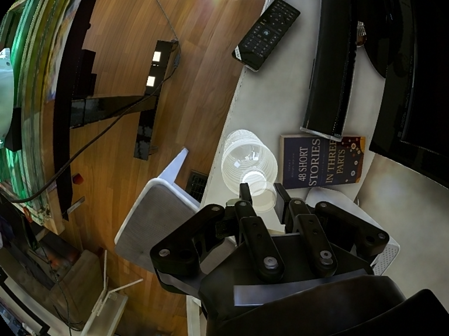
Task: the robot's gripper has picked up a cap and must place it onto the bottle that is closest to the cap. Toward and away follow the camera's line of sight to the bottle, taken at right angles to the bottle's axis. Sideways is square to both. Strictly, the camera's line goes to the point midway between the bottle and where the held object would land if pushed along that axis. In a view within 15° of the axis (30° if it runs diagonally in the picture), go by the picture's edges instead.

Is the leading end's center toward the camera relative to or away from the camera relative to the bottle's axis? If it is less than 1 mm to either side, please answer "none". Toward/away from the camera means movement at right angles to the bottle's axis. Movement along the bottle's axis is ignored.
away
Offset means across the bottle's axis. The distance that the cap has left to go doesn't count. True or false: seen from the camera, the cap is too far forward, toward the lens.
False
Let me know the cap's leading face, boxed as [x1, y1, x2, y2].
[245, 180, 275, 206]
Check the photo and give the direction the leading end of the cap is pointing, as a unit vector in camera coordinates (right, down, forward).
[0.01, -0.40, 0.92]
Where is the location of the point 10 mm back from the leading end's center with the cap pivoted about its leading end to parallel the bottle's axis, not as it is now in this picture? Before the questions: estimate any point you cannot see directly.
(262, 199)
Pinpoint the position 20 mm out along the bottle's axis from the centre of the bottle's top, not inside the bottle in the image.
(257, 195)
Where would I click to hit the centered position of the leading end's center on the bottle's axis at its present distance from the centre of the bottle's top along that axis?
(255, 186)
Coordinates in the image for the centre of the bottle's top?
(254, 185)
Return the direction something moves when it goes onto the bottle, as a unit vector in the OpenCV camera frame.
[0.03, -0.31, 0.95]
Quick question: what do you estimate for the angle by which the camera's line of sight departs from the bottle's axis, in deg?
24.7
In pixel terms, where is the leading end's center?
(260, 193)
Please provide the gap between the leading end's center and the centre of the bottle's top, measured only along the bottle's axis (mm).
3.4
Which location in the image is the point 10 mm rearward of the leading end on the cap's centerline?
(262, 200)
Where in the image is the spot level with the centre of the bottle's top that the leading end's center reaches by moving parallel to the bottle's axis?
(259, 192)
